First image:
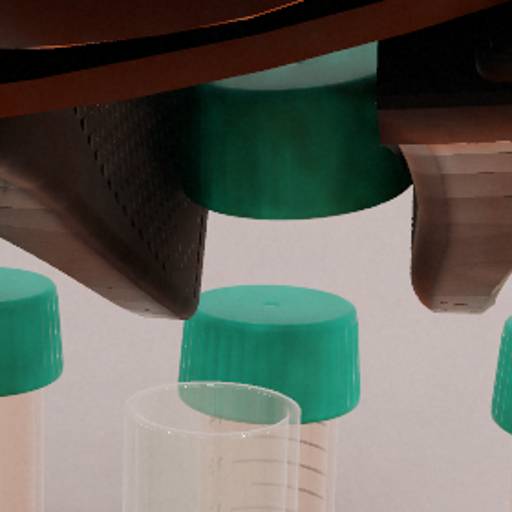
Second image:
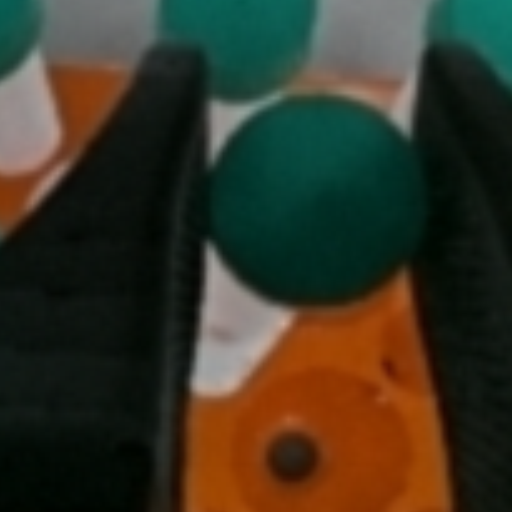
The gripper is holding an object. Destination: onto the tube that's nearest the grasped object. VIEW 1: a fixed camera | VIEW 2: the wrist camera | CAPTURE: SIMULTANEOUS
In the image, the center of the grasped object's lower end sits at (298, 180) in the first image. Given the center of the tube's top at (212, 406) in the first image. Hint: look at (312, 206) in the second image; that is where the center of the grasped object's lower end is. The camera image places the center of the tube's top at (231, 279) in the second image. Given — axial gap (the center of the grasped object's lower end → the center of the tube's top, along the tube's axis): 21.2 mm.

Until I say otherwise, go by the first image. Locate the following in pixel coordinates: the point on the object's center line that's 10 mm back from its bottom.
(292, 74)

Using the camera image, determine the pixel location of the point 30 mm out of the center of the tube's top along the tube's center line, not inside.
(218, 86)

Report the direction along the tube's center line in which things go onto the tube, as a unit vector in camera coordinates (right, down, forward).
[0.00, 0.98, 0.22]

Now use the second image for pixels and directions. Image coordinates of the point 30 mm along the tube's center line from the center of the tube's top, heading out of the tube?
(248, 225)

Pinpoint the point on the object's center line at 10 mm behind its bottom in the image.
(318, 200)

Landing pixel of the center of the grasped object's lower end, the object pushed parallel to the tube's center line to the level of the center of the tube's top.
(291, 246)

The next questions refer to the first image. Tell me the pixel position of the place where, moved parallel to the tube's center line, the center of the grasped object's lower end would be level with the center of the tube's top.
(291, 399)

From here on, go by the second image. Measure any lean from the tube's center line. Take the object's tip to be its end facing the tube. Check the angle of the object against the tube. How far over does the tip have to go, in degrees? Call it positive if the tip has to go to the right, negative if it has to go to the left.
-3.6°

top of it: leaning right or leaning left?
left

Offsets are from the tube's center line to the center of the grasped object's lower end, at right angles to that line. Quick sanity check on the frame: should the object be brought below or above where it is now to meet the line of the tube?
Below

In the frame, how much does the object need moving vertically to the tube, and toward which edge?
4.0 mm, toward the bottom edge

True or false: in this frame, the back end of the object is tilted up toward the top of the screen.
False

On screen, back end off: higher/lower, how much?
Lower, 9.9°
